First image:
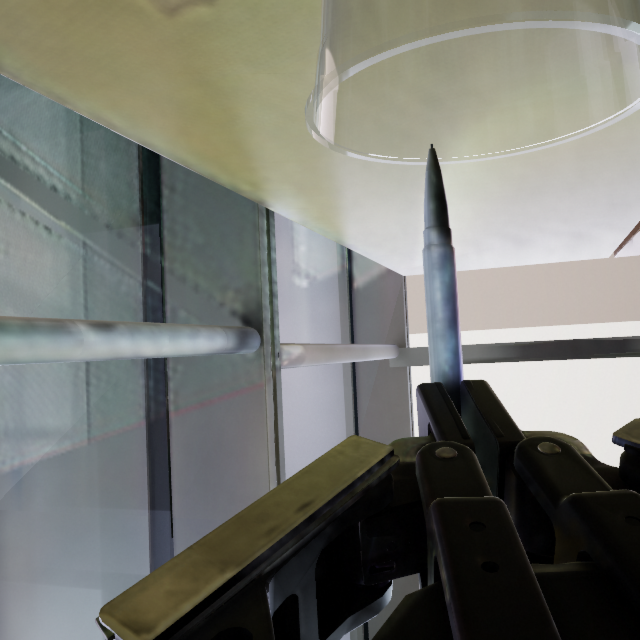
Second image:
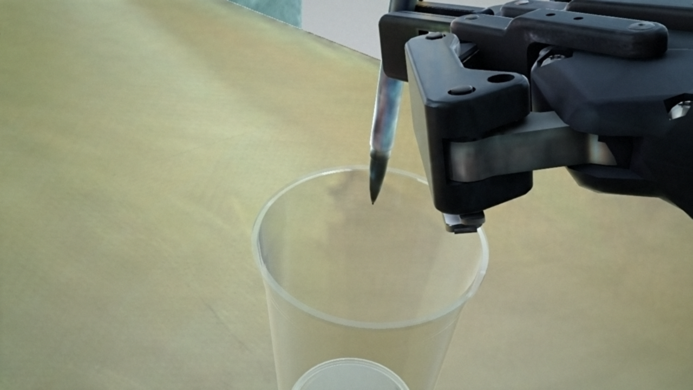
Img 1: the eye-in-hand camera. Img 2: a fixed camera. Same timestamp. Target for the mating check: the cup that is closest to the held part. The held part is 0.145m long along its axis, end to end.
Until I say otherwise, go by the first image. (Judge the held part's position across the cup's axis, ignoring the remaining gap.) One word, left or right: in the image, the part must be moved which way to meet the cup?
right
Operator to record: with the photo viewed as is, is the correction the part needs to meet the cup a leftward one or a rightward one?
Rightward
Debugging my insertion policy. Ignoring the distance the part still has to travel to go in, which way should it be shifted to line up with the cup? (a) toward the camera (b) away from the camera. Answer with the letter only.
a
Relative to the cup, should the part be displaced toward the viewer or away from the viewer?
Toward the viewer
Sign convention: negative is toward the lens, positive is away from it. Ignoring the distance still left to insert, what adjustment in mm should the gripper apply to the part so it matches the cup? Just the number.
-8.9
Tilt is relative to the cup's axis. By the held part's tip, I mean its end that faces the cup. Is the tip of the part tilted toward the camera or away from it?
away
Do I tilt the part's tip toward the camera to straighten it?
Yes.
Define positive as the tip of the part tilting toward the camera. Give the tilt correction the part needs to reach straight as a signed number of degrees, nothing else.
3
